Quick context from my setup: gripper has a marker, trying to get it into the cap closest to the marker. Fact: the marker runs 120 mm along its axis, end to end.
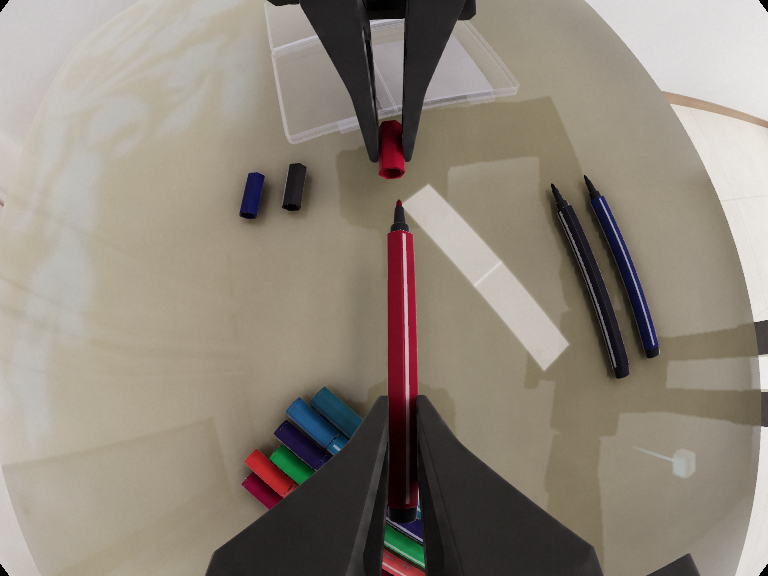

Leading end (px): [398, 199]
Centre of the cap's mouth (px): [391, 173]
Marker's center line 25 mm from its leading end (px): [400, 254]
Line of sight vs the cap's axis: 60°
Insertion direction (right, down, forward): [-0.01, -0.98, 0.18]
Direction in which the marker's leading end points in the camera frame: [0.00, -0.94, 0.34]
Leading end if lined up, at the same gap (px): [392, 201]
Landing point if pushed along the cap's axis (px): [398, 170]
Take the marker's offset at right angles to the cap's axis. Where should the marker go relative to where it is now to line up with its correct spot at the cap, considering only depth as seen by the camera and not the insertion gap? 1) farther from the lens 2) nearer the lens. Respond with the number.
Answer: 1
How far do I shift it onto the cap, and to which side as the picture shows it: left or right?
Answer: 3 mm to the left
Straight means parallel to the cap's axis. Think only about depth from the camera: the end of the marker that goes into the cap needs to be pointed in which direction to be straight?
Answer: Toward the camera
